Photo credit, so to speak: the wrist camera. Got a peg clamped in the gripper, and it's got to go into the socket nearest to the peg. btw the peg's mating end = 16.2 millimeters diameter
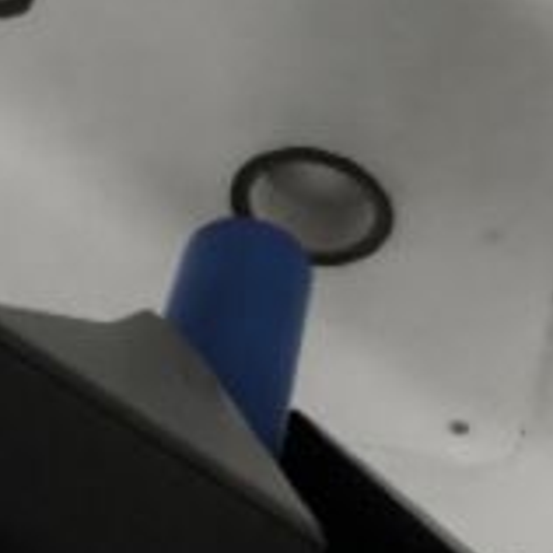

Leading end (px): (248, 269)
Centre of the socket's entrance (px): (311, 209)
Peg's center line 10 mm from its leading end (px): (233, 322)
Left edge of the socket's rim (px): (248, 192)
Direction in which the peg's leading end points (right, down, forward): [0.11, -0.64, 0.76]
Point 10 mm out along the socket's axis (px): (297, 265)
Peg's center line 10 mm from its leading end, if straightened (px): (229, 332)
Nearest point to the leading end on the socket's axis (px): (288, 300)
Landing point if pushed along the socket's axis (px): (273, 178)

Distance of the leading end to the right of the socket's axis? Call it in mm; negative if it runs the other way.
-6

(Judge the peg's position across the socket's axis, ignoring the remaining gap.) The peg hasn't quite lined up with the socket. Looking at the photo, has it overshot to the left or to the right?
It has overshot to the left.

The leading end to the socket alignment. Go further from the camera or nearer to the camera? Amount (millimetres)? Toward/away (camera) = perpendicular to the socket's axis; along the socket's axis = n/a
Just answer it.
4 mm further

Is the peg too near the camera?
Yes

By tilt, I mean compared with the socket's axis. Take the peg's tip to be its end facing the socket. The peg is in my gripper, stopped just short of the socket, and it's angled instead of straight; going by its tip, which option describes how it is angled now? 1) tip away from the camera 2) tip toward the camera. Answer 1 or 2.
1

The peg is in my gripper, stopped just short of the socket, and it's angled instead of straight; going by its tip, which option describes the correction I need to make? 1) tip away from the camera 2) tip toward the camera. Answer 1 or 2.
2
